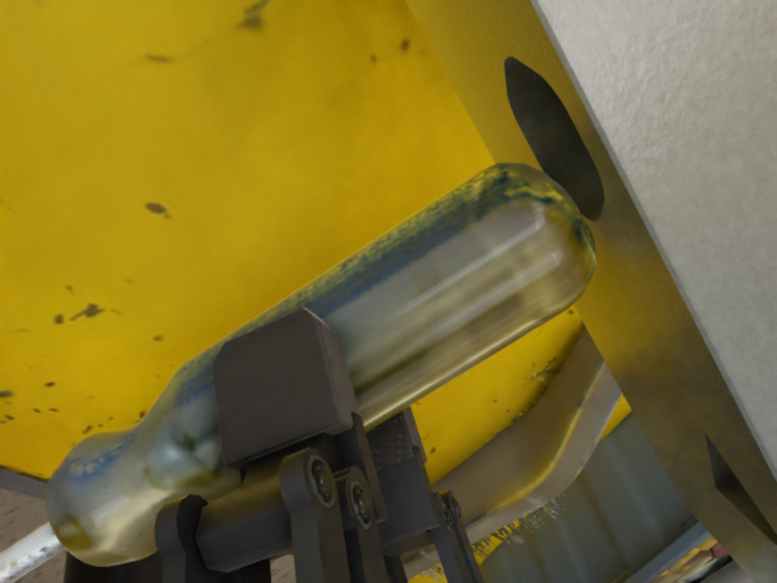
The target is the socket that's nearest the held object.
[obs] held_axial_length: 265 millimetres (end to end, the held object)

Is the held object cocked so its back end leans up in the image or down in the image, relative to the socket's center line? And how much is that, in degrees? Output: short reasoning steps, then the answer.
Leading end at (570, 211)
50 mm back along its center line: (325, 366)
If it were straight, that would be at (321, 357)
The difference has a component of 9.4 px down in the image
At about 5.61 px/mm, that's 9.4 / 5.61 = 1.7 mm
Its back end leans asin(1.7 / 50) = 2° that way, so its leading end points up in the image
Final answer: 2° down
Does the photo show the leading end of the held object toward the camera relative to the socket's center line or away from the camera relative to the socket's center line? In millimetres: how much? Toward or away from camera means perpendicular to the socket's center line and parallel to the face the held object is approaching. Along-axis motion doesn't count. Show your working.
Leading end at (570, 211), socket at (551, 142)
Gap along the axis ≈ 1.5 mm
Pushed straight in, it lands at (578, 207)
Its miss has a component of 9.9 px away from the camera
Scale that way ≈ 1.61 px/mm
Offset = 9.9 / 1.61 = 6.1 mm
Final answer: 6.1 mm away
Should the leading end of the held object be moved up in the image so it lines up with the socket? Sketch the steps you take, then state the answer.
Leading end at (570, 211), socket at (551, 142)
Gap along the axis ≈ 1.5 mm
Pushed straight in, it lands at (578, 207)
Its miss has a component of 69.6 px down in the image
Scale that way ≈ 6.1 px/mm
Offset = 69.6 / 6.1 = 11.4 mm
Final answer: yes
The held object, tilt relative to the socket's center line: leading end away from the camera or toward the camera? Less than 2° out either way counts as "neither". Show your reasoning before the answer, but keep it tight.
If it were straight, the held object would be seen about 77° from end-on
It's seen about 76° from end-on
Its back end leans 77 - 76 = 1° toward the camera, so its leading end points away from the camera
Final answer: neither
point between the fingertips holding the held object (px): (320, 355)
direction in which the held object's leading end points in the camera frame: [0.84, -0.54, -0.09]
